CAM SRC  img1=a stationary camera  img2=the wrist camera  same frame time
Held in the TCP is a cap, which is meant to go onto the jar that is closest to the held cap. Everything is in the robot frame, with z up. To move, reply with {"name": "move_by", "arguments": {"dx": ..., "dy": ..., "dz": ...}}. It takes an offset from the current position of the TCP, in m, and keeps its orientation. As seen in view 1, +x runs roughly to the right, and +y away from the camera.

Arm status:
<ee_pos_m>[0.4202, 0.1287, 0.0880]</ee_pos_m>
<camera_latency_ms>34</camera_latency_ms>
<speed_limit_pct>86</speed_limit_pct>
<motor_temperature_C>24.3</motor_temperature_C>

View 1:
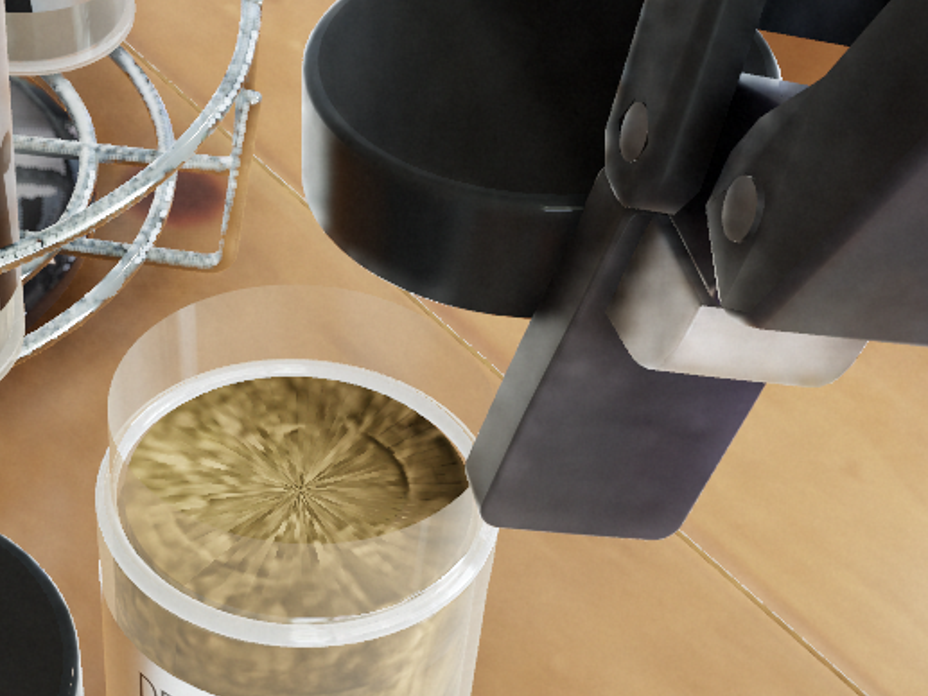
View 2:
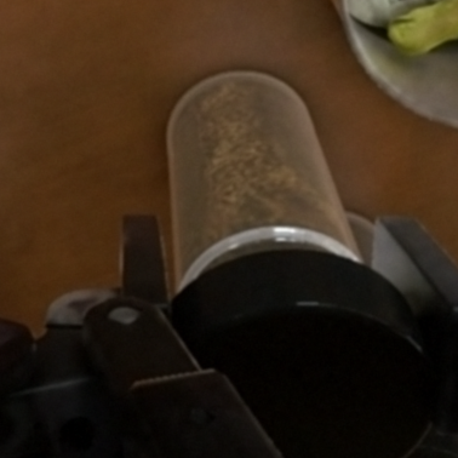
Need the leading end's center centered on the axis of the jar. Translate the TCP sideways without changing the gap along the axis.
{"name": "move_by", "arguments": {"dx": -0.0195, "dy": -0.0124, "dz": 0.0000}}

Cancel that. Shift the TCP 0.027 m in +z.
{"name": "move_by", "arguments": {"dx": 0.0000, "dy": 0.0000, "dz": 0.0270}}

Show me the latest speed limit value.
86%
